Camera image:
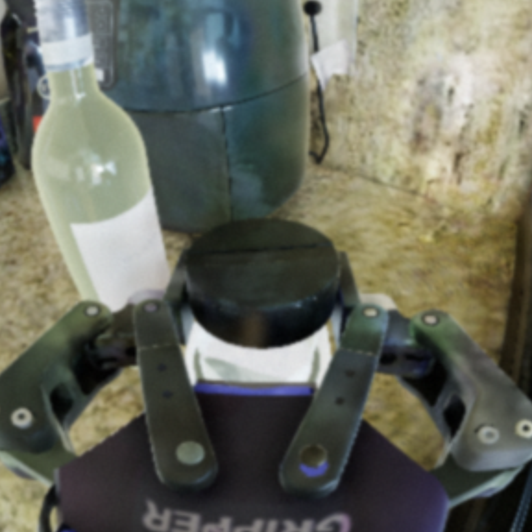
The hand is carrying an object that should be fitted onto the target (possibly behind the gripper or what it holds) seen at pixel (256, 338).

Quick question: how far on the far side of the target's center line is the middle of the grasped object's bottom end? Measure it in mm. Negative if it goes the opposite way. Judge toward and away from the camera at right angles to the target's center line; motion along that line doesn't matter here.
6.6

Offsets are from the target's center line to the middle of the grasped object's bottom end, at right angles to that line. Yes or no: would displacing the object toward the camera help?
Yes

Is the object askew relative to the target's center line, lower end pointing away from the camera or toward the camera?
Toward

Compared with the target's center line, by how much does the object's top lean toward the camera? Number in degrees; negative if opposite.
-9

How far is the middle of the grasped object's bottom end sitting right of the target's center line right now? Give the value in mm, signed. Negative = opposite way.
2.6

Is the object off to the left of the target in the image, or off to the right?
It's off to the right.

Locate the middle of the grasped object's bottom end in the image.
(262, 295)

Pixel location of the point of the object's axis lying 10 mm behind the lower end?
(262, 275)

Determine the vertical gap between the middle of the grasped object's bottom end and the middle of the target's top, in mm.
20.1 mm

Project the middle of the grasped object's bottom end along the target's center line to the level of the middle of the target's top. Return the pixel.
(262, 325)
